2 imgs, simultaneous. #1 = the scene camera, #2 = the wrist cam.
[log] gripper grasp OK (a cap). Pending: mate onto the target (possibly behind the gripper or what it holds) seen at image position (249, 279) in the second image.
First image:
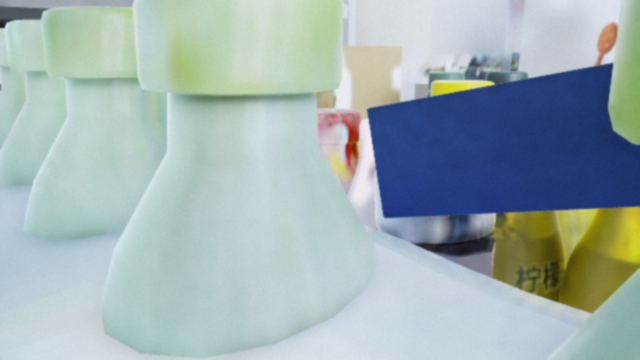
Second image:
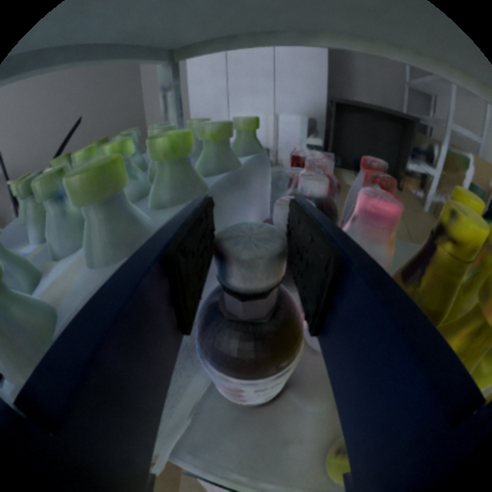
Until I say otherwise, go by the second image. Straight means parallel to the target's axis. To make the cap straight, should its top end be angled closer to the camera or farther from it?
It should be angled closer to the camera.
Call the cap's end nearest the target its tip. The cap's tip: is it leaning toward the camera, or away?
toward
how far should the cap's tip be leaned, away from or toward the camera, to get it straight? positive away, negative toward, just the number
+5°
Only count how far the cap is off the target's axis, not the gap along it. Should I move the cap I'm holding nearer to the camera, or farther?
I should move it nearer.
